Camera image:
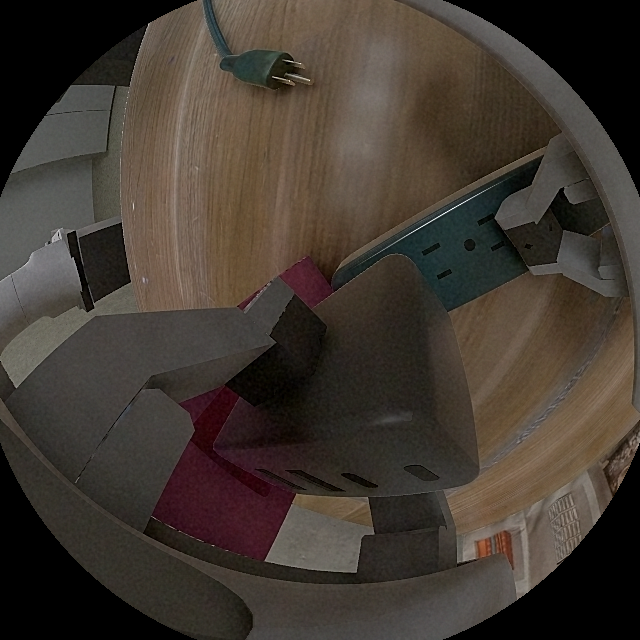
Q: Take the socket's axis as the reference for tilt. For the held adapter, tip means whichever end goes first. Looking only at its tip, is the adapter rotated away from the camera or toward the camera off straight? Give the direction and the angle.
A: Away from the camera, 5°

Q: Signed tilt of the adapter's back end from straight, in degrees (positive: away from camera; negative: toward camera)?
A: -5°

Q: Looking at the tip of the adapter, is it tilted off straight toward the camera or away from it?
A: Away

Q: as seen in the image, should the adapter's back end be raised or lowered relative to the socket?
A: it should be lowered.

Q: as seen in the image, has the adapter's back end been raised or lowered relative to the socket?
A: it's been raised.

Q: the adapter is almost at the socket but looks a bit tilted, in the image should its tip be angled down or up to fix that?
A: its tip should be angled up.

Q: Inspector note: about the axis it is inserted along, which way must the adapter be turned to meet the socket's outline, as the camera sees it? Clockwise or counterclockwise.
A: clockwise

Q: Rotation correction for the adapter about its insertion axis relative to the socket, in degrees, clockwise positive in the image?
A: +7

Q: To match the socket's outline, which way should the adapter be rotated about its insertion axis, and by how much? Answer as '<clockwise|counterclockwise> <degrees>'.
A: clockwise 7
